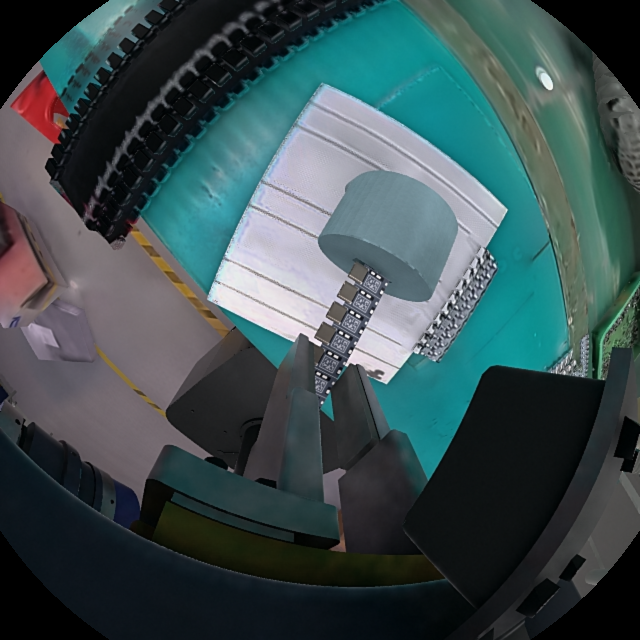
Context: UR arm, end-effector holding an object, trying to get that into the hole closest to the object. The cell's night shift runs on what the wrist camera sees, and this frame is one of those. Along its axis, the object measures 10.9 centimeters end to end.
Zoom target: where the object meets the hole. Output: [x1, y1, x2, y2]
[270, 200, 460, 390]
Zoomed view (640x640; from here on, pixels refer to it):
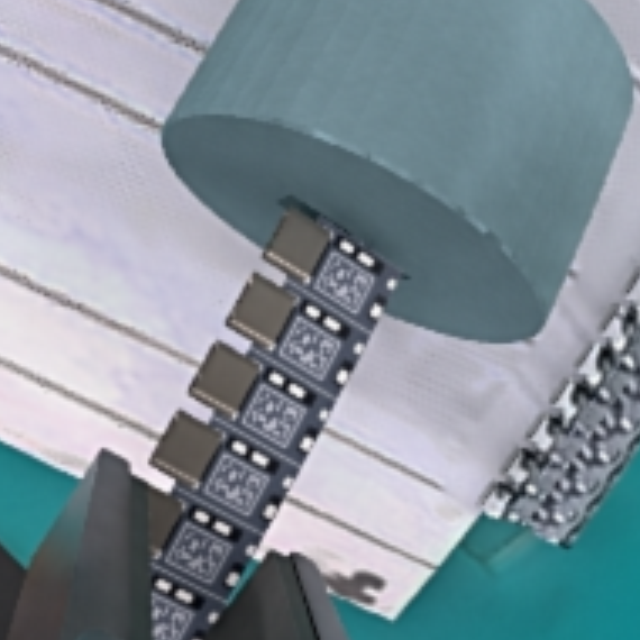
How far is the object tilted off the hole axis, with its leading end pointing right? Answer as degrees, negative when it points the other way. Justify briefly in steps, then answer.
Leading end at (349,236)
50 mm back along its center line: (187,546)
If it were straight, that would be at (185,545)
The difference has a component of 1.7 px right
At about 7.19 px/mm, that's 1.7 / 7.19 = 0.2 mm
Its back end leans asin(0.2 / 50) = 0° that way
Final answer: 0
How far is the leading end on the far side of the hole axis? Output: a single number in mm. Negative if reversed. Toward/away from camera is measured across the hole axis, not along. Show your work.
Leading end at (349,236), hole at (347,239)
Gap along the axis ≈ 1.6 mm
Pushed straight in, it lands at (354,227)
Its miss has a component of 14.2 px towards the camera
Scale that way ≈ 2.07 px/mm
Offset = 14.2 / 2.07 = 6.9 mm
Final answer: -6.9
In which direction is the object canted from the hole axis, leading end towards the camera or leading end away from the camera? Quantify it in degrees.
0 deg
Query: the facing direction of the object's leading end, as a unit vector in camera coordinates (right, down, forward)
[0.47, -0.88, 0.06]
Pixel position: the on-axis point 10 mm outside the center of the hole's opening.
(318,295)
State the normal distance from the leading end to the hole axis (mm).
6.8 mm
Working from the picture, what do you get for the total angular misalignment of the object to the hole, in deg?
1 deg
